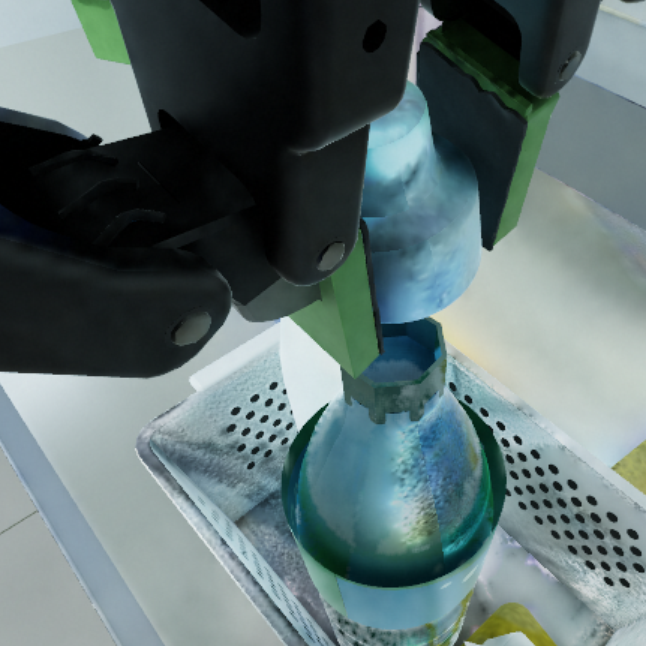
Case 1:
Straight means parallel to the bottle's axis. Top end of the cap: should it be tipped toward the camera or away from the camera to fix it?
away
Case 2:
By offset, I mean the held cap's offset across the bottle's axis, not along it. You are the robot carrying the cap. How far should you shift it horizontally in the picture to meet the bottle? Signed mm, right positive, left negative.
-1.8 mm
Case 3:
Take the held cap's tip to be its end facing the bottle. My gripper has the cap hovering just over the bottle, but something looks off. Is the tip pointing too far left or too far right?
Too far right.
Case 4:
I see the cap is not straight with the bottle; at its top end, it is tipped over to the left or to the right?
It is tipped to the left.
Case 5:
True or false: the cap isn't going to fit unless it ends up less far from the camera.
False
